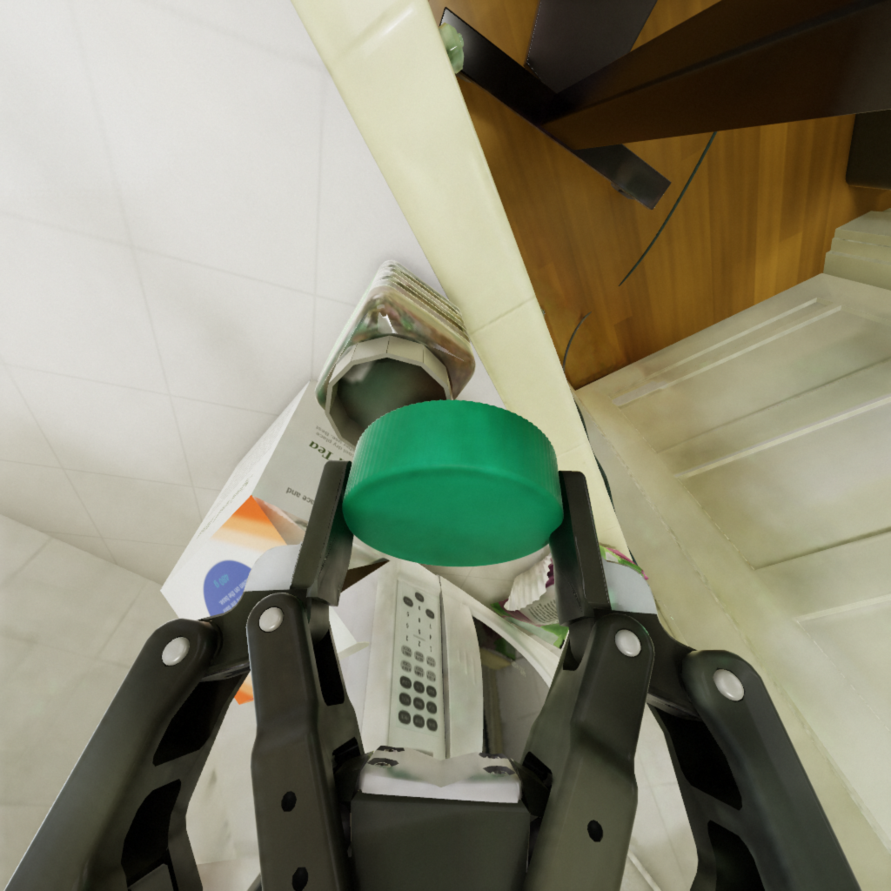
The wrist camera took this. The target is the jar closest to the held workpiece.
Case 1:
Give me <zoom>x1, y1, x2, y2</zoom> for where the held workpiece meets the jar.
<zoom>270, 170, 720, 620</zoom>
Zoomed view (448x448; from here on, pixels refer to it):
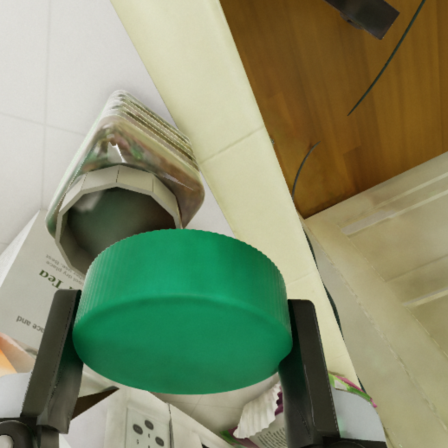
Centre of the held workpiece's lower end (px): (184, 299)
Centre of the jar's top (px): (120, 242)
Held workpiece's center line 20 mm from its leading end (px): (181, 353)
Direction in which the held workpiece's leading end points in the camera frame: [0.06, -0.78, 0.63]
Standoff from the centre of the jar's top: 49.5 mm
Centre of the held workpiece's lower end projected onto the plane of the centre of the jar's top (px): (176, 224)
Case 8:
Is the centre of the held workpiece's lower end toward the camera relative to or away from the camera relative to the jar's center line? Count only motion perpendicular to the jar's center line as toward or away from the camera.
Toward
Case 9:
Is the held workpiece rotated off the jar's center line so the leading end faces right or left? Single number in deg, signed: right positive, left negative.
5.5
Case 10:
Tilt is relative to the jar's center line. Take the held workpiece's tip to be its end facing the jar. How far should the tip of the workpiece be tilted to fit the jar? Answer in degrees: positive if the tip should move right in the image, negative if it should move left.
-5.5°
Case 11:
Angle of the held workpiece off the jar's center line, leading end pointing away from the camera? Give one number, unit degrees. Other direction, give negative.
-12.4
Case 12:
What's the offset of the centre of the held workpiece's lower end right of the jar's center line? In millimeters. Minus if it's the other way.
25.5
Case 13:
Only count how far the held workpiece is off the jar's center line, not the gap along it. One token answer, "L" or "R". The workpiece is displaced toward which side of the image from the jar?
R
